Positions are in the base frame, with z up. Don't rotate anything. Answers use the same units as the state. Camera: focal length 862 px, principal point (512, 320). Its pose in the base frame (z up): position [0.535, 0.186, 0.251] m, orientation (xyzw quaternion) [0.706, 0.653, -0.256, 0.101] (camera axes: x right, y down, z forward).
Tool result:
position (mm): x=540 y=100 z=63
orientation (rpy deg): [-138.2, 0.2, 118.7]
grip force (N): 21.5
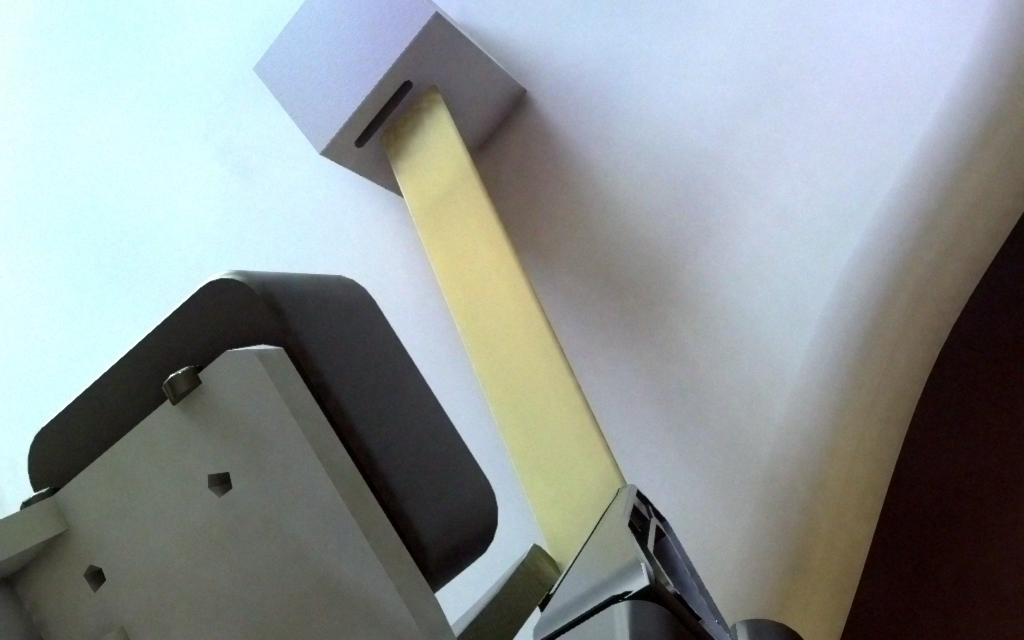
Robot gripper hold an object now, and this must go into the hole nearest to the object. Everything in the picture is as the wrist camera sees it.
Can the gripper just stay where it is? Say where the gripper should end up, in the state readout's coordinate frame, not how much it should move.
x=540 y=100 z=63

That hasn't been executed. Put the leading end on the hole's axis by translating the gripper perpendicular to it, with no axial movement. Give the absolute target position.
x=544 y=95 z=66

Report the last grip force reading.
21.5 N
